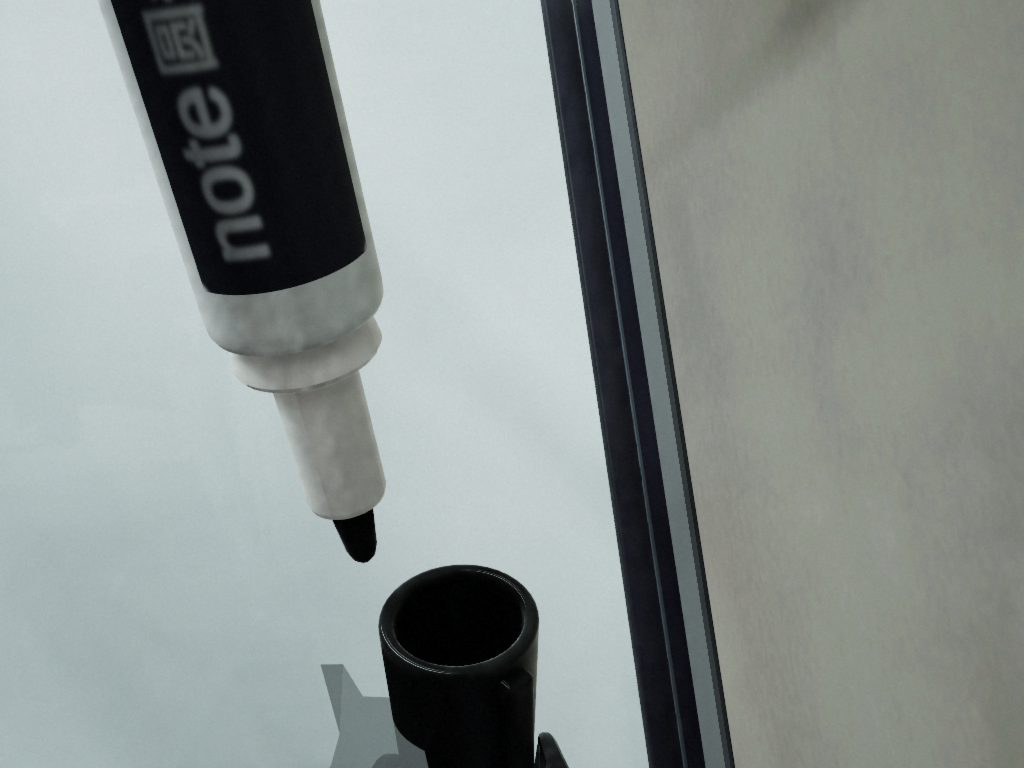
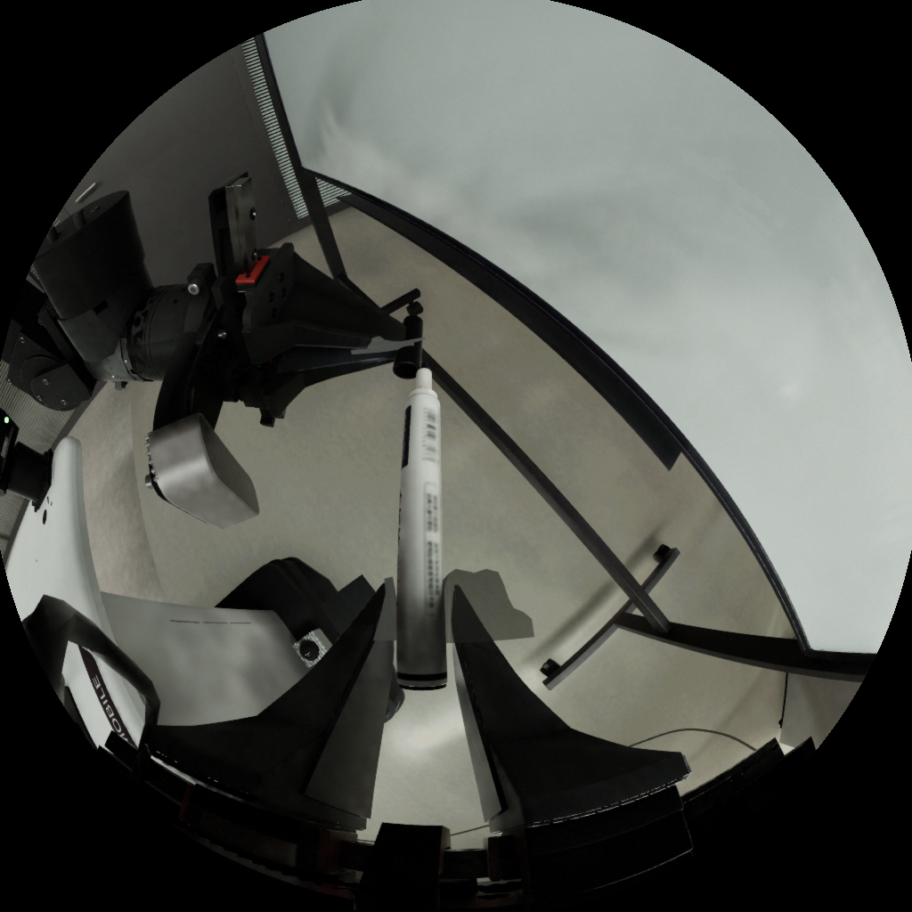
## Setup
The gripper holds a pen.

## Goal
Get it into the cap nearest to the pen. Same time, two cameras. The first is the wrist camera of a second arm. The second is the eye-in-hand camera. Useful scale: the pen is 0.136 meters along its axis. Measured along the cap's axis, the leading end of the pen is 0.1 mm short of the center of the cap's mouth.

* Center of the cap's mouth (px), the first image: (458,615)
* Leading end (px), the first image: (365,559)
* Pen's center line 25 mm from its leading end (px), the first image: (301,328)
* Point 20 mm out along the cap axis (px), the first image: (449,427)
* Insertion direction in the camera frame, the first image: [0.01, 0.86, 0.52]
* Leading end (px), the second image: (424,362)
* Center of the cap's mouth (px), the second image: (406,371)
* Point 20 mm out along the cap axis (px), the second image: (402,404)
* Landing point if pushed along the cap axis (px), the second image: (424,362)
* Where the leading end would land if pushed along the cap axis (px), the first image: (365,560)
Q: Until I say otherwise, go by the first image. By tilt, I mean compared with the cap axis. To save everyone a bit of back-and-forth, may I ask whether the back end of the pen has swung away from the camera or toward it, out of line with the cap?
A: Away
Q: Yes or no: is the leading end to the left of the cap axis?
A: Yes
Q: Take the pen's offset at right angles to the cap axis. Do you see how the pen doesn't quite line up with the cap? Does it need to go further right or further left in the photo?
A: It needs to go further right.
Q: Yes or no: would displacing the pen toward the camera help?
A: Yes
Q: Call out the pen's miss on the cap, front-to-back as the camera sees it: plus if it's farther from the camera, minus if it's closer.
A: +8.7 mm
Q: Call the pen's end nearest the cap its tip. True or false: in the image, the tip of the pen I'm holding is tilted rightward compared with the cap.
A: True
